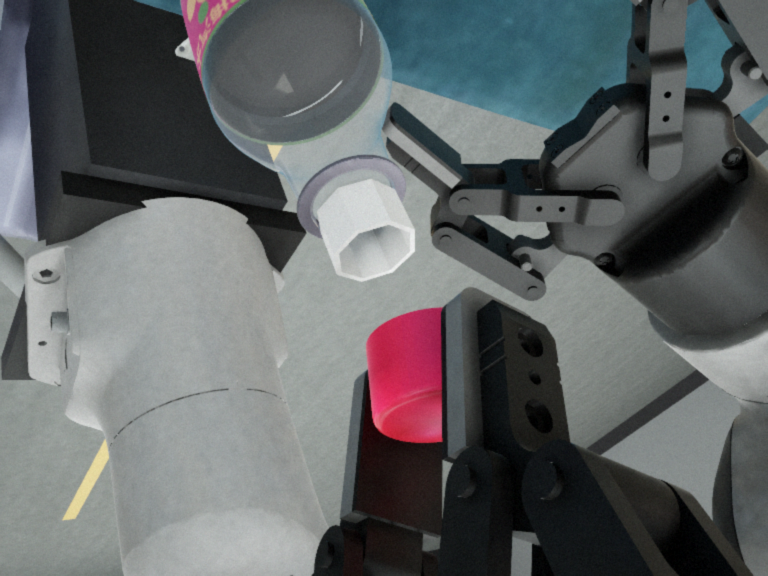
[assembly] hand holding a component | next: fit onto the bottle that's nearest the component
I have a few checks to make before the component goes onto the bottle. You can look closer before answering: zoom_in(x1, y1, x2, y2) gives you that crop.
zoom_in(230, 160, 640, 570)
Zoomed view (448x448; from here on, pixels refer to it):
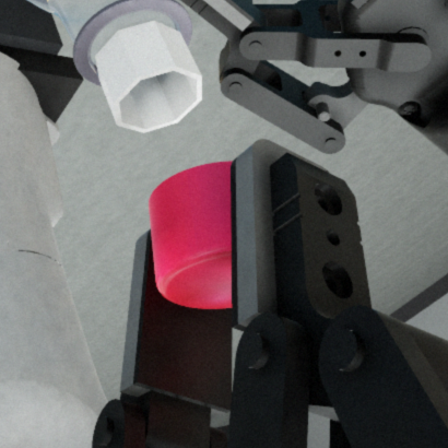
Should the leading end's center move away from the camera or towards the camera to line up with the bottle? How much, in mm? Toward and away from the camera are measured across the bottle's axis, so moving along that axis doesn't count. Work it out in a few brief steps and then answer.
Leading end at (218, 198), bottle at (158, 101)
Gap along the axis ≈ 36.1 mm
Pushed straight on, it lands at (162, 75)
Its miss has a component of 22.3 px towards the camera
Scale that way ≈ 2.48 px/mm
Offset = 22.3 / 2.48 = 9.0 mm
=> 9.0 mm away
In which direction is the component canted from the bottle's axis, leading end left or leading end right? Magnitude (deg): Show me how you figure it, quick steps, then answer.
Leading end at (218, 198)
10 mm back along its center line: (225, 241)
If it were straight, that would be at (237, 238)
The difference has a component of 11.6 px left
At about 4.92 px/mm, that's 11.6 / 4.92 = 2.4 mm
Its rear end leans asin(2.4 / 10) = 14° that way, so its leading end points right
=> 14° right
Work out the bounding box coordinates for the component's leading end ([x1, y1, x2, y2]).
[148, 160, 289, 231]
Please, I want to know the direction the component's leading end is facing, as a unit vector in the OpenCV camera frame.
[-0.10, -0.83, 0.55]
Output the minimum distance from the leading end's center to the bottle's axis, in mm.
9.6
